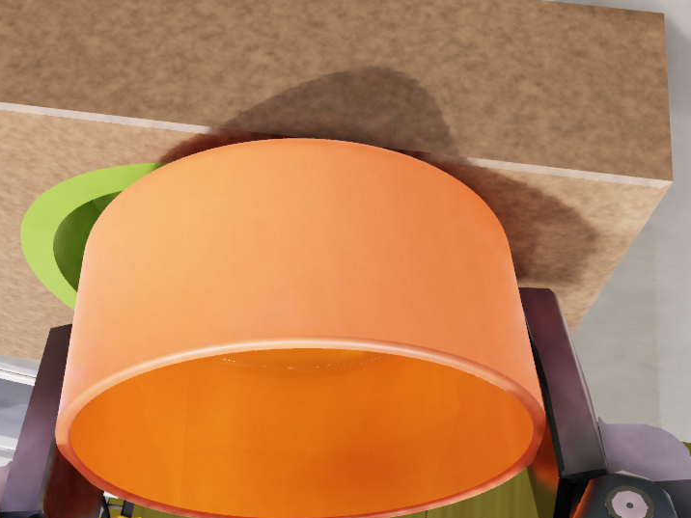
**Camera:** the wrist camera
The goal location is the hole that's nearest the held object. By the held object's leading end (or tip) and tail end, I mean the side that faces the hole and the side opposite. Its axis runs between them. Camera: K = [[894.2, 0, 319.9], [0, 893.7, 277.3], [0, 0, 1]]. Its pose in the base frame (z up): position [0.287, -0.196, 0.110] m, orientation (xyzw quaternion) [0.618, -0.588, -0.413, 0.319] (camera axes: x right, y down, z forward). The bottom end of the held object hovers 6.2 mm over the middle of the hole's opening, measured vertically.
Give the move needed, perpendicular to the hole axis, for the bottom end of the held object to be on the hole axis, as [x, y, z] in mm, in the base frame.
[-25.6, 13.7, 0.0]
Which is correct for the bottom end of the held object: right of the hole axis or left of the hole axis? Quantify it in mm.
9.3 mm right
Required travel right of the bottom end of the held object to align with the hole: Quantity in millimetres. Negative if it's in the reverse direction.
-9.3
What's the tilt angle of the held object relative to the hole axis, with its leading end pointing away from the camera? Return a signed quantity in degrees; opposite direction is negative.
6
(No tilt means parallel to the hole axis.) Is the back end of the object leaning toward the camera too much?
Yes
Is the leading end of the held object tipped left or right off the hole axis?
Left
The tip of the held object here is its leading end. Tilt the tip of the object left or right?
Right
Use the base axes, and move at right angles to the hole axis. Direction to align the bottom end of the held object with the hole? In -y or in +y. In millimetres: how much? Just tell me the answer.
13.7 mm +y
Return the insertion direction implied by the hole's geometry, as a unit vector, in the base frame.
[0.00, 0.00, -1.00]
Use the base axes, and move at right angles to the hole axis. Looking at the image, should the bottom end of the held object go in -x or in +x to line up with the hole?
-x
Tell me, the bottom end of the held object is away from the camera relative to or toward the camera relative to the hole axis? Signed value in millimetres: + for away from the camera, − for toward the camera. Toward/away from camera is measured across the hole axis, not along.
-27.5
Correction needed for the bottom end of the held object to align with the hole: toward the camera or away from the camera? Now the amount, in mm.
27.5 mm away
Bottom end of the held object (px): (299, 266)
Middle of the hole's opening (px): (243, 292)
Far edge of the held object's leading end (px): (281, 358)
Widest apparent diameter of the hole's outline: 387 px
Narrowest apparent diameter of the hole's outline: 169 px
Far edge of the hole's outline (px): (234, 361)
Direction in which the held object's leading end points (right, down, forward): [-0.02, -0.85, 0.52]
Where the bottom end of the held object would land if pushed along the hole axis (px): (305, 235)
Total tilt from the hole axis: 10°
